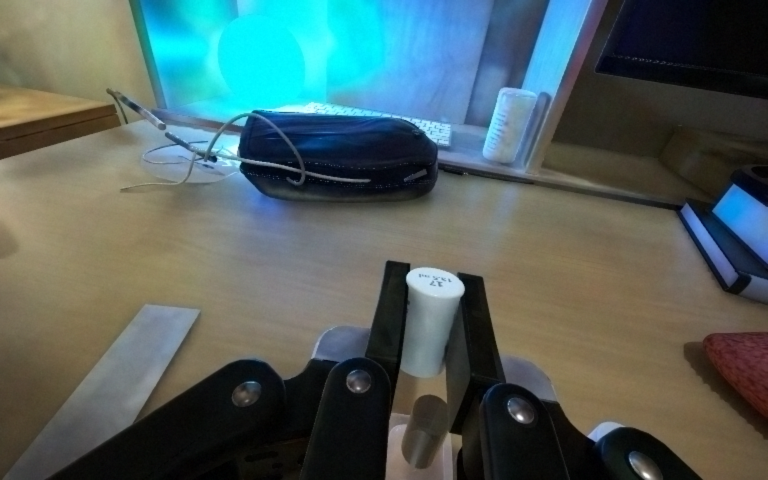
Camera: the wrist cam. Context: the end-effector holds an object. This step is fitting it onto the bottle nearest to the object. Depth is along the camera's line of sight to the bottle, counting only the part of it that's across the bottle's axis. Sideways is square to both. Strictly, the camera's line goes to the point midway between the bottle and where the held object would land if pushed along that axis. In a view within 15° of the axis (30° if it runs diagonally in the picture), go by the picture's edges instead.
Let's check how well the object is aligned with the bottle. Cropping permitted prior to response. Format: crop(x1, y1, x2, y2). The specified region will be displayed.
crop(300, 230, 520, 450)
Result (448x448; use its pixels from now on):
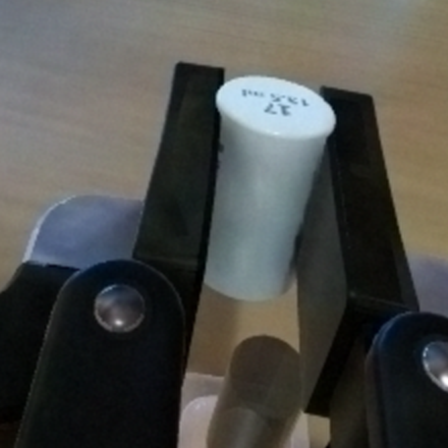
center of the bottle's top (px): (269, 374)
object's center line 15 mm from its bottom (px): (259, 177)
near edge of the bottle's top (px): (258, 414)
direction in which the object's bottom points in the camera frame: [-0.14, 0.92, 0.36]
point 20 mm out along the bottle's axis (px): (298, 302)
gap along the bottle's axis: 18.0 mm
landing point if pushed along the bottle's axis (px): (222, 324)
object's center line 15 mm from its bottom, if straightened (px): (260, 193)
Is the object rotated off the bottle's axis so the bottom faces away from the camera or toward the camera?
toward
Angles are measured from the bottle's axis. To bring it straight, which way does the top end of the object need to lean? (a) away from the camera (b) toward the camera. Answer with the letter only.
b
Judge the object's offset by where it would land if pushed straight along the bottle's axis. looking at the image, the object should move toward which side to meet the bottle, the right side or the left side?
the right side
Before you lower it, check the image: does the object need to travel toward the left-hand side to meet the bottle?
No
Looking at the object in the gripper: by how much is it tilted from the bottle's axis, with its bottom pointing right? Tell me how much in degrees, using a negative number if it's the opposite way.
4
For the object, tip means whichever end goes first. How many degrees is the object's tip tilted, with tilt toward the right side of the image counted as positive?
4°
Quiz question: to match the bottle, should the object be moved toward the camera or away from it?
Toward it
